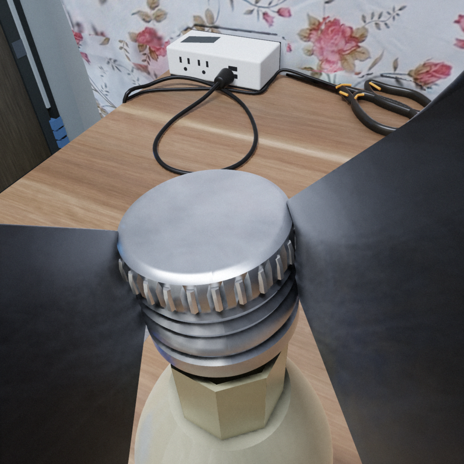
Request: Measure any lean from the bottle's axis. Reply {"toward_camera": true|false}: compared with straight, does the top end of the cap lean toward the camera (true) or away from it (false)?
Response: {"toward_camera": false}
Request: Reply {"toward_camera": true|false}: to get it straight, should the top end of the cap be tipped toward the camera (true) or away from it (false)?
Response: {"toward_camera": true}
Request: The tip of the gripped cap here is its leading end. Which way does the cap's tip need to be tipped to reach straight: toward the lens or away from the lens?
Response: Away from the lens, by 3.3°.
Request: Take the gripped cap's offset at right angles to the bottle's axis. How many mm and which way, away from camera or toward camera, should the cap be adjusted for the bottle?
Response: 3 mm toward the camera.
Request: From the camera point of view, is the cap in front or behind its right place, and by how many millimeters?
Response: Behind, 3 mm
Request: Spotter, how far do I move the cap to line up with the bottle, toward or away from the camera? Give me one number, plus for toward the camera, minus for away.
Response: +3 mm
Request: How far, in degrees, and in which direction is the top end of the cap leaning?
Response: 5.2° to the left
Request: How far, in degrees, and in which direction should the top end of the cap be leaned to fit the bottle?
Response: 5.2° to the right
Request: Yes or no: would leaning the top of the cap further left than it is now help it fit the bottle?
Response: no
